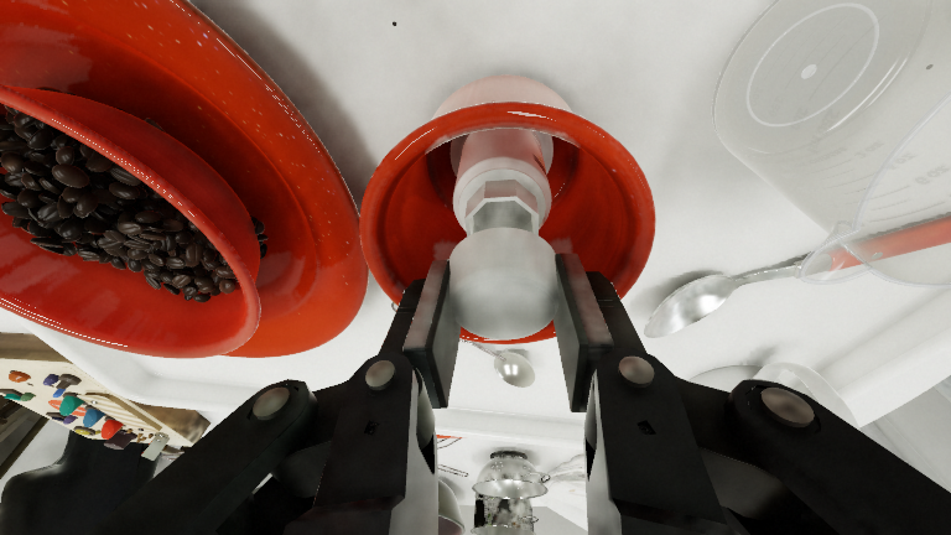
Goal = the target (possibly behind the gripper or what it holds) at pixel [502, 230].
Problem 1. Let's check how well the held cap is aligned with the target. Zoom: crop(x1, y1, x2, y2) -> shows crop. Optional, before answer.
crop(410, 170, 620, 380)
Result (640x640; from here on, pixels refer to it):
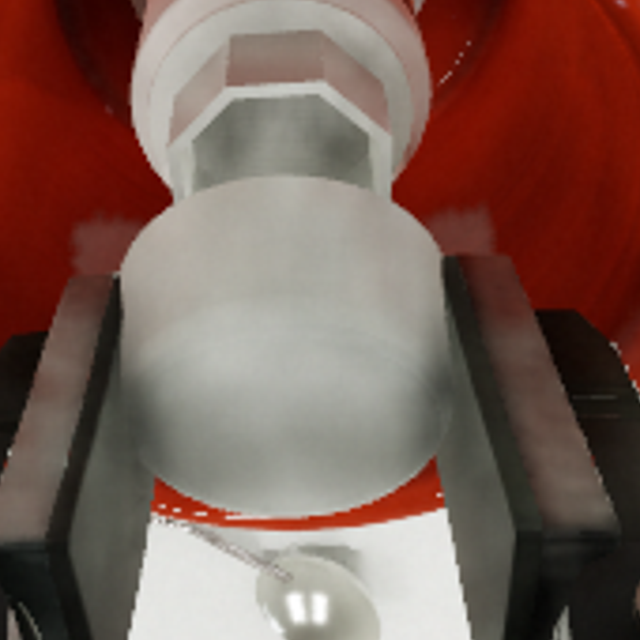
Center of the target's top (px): (282, 183)
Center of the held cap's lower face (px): (281, 302)
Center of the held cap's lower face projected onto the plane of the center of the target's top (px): (280, 195)
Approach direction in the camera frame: [0.06, -0.65, 0.76]
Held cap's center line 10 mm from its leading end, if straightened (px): (281, 374)
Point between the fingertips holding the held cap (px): (284, 343)
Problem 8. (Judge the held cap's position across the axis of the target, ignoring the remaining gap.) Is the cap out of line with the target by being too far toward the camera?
No
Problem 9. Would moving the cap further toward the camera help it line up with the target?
Yes
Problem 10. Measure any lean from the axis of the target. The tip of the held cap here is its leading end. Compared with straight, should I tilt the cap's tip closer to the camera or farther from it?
Farther from the camera.
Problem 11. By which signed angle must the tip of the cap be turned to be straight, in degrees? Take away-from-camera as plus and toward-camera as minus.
+6°
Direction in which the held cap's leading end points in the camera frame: [0.04, -0.73, 0.68]
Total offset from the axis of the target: 1.5 mm
